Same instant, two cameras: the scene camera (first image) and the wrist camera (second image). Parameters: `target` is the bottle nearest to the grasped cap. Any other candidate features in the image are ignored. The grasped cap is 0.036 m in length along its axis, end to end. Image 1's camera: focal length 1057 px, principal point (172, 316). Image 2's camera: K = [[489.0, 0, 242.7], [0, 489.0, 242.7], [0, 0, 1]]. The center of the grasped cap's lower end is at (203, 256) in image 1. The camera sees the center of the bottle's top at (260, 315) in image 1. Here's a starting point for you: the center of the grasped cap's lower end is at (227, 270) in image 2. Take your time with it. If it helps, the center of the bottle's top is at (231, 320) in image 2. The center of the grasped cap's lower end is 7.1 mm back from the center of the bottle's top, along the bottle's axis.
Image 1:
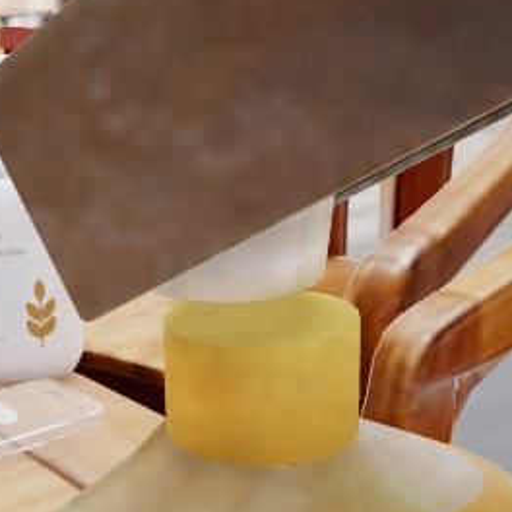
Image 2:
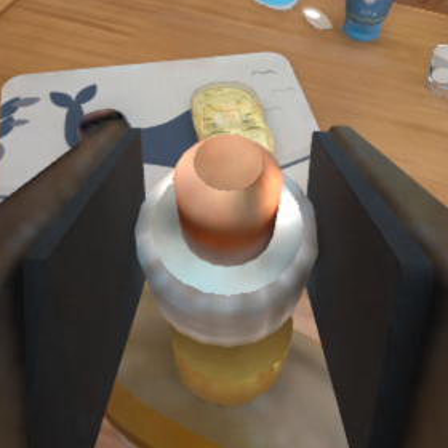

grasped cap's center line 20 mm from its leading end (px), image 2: (227, 221)
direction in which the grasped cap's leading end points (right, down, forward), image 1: [-0.06, 0.92, 0.39]
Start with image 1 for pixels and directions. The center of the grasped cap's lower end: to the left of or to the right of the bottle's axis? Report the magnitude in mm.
7.1 mm left
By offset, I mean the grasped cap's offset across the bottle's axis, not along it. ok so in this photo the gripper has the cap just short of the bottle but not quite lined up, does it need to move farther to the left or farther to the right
farther to the right
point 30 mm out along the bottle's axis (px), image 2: (237, 235)
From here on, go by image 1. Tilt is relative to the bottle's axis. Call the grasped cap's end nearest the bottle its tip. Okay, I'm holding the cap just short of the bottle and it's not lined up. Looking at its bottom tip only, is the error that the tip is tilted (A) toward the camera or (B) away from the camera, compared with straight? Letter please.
B
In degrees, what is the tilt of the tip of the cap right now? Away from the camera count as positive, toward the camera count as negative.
+5°
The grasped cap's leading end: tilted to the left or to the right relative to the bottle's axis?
left
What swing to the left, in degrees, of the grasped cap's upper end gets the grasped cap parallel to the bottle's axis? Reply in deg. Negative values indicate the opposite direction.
+6
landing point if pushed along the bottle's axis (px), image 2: (226, 287)
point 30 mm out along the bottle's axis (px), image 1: (257, 74)
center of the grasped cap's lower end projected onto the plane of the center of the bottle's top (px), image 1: (205, 309)
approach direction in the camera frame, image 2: [-0.05, 0.57, 0.82]
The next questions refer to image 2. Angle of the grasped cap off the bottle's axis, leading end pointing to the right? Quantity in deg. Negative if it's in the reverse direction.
+1
